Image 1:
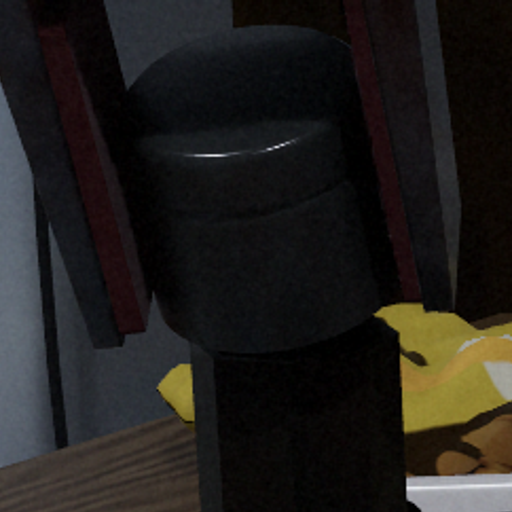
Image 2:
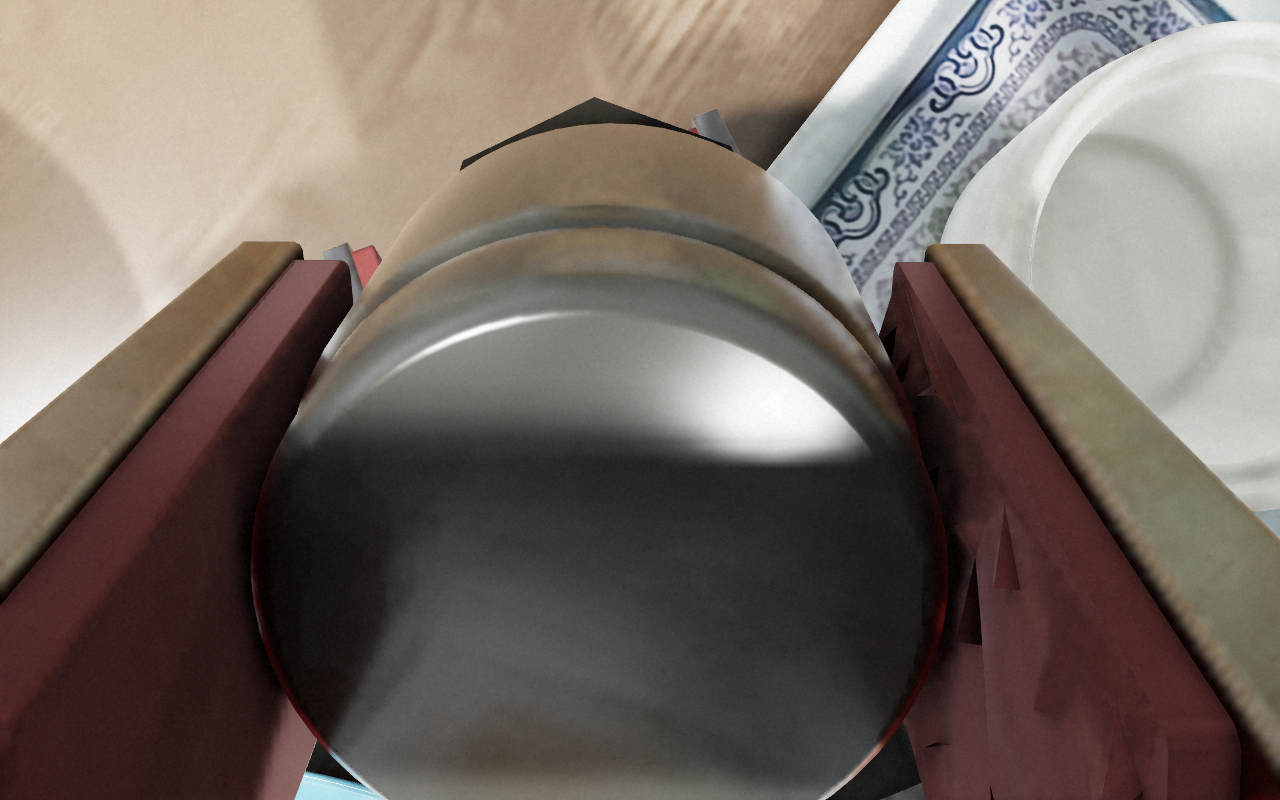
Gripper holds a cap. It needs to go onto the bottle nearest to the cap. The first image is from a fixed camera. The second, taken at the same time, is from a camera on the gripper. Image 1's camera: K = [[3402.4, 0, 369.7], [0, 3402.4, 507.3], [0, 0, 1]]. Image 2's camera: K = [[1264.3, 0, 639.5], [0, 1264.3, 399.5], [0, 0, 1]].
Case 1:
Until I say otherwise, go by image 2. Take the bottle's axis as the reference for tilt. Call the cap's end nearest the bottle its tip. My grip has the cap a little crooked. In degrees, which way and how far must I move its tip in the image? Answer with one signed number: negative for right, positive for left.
5°
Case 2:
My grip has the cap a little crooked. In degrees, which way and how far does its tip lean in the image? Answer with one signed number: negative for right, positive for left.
-5°
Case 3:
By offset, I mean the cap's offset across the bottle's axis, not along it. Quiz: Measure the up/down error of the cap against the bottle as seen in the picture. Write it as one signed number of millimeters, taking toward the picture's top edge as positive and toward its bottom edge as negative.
-5.8 mm
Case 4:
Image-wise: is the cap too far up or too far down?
Too far down
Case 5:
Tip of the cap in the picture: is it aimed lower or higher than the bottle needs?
higher
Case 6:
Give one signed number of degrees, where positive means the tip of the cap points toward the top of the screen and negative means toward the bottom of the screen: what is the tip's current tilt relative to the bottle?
21
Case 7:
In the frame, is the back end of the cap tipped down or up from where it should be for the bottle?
down
